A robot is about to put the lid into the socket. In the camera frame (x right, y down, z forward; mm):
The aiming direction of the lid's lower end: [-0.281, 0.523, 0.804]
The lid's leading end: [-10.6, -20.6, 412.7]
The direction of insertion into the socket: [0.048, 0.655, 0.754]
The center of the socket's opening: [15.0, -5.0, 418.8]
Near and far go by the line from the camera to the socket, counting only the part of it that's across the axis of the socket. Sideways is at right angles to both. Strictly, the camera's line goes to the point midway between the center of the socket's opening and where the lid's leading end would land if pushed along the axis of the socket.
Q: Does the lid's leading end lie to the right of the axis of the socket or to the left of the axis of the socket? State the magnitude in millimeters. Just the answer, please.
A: left, 24 mm
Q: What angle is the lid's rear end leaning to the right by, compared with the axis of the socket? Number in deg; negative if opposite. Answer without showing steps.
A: 19
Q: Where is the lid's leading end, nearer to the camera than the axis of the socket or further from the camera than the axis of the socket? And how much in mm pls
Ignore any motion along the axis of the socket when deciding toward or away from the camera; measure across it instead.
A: further, 9 mm
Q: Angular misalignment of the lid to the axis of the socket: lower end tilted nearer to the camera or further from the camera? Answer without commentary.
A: further
